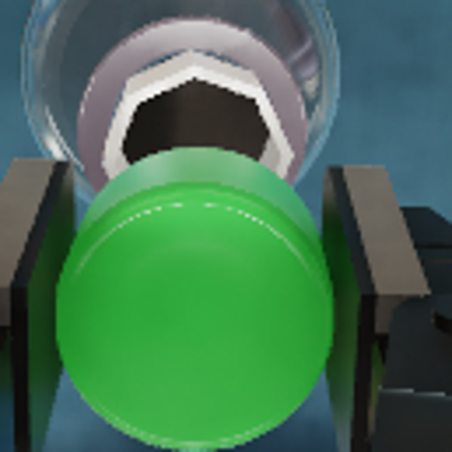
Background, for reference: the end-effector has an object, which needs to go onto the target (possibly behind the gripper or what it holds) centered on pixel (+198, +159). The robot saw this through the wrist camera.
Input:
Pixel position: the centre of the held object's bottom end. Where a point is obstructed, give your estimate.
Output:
(198, 270)
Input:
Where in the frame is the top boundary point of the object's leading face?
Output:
(197, 147)
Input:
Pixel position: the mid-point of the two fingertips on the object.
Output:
(196, 260)
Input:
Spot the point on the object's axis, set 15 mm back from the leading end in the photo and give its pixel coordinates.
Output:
(195, 311)
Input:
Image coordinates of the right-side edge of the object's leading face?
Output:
(323, 270)
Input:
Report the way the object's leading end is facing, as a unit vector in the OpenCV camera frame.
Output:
[0.01, -0.18, 0.98]
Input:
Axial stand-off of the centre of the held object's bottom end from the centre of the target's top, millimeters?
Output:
Unclear from nearly end-on: probably 4 to 23 mm. A side view would settle it.
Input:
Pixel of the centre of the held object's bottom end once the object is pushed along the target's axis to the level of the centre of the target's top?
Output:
(192, 232)
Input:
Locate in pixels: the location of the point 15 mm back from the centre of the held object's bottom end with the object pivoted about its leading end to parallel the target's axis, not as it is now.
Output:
(203, 309)
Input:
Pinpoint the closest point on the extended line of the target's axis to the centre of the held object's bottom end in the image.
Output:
(204, 190)
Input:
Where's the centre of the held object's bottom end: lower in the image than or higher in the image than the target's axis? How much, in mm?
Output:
lower, 10.0 mm
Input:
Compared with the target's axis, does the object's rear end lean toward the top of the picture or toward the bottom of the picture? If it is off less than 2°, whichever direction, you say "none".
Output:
none
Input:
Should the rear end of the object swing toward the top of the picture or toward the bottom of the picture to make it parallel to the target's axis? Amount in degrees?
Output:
up, 1°
